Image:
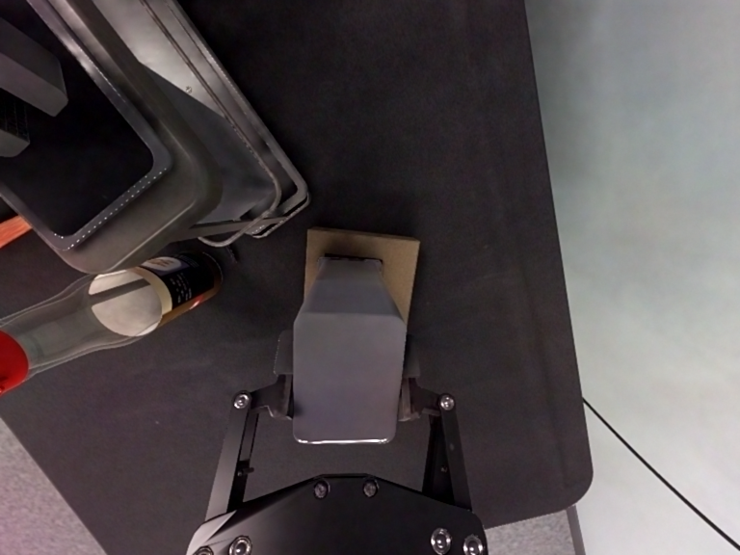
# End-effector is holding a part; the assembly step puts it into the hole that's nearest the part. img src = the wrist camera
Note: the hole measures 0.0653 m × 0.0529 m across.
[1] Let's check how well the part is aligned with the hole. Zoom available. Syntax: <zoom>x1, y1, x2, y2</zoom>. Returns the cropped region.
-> <zoom>260, 190, 500, 430</zoom>
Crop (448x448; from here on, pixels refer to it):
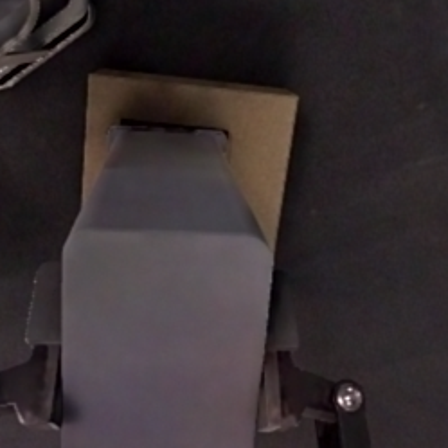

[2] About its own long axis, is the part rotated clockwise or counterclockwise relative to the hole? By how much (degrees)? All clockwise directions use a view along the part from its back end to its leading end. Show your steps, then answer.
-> Across its leading end, its midline runs from (105,196) to (222,201)
Matched to the hole, that would run from (105,194) to (221,204)
So it's rolled about 2° counterclockwise
So: 2 deg counterclockwise

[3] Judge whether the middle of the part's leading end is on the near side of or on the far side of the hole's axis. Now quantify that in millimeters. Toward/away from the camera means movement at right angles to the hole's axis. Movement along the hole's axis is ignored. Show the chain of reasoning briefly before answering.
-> Leading end at (164,199), hole at (166,195)
Gap along the axis ≈ 4.1 mm
Pushed straight in, it lands at (164,196)
Its miss has a component of 0.9 px to the far side
Scale that way ≈ 2.14 px/mm
Offset = 0.9 / 2.14 = 0.4 mm
So: 0.4 mm to the far side

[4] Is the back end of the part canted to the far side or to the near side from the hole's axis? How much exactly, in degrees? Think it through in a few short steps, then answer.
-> If it were straight, the part would be seen about 19° from end-on
It's seen about 17° from end-on
Its back end leans 19 - 17 = 2° to the near side, so its leading end points to the far side
So: 2 deg to the near side

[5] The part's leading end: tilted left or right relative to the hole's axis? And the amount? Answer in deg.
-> 3 deg left

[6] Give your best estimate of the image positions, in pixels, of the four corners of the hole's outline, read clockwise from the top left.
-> (111,117), (234,130), (216,268), (102,257)

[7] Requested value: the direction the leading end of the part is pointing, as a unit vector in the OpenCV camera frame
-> [-0.08, -0.22, 0.97]

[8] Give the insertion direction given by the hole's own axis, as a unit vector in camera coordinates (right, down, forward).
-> [-0.01, -0.25, 0.97]

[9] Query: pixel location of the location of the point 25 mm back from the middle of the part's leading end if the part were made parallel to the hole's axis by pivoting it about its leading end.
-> (160,219)
